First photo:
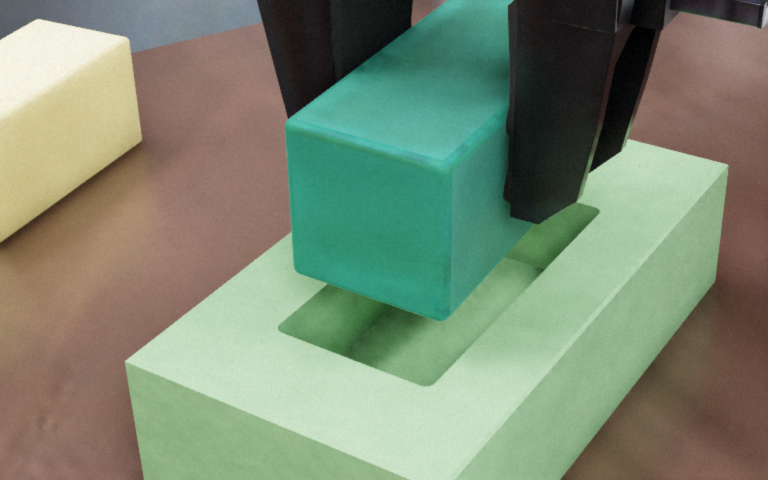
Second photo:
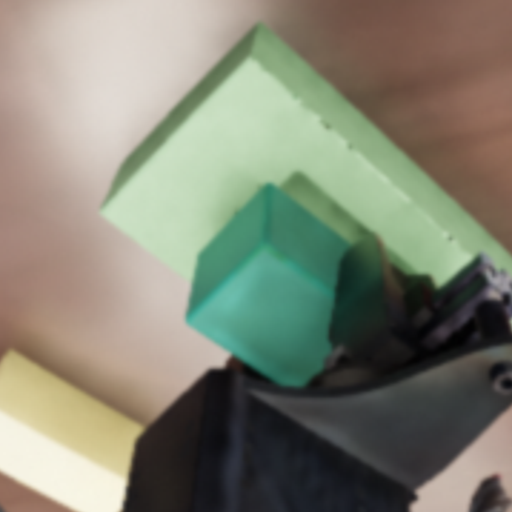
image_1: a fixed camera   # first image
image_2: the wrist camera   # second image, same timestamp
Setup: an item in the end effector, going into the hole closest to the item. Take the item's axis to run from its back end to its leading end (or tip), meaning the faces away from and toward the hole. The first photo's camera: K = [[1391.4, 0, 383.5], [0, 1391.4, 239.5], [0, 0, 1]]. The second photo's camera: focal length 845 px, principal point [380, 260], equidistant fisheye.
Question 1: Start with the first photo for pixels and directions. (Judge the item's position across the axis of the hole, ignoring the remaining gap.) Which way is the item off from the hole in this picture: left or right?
right
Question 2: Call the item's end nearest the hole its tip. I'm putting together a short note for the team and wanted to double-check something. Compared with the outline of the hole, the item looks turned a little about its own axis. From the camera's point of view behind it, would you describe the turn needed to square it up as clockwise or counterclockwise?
Clockwise
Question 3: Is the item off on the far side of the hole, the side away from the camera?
Yes
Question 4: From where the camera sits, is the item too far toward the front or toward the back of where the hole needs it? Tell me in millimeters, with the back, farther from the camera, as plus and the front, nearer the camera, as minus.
+5.8 mm
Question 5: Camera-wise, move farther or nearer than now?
Nearer
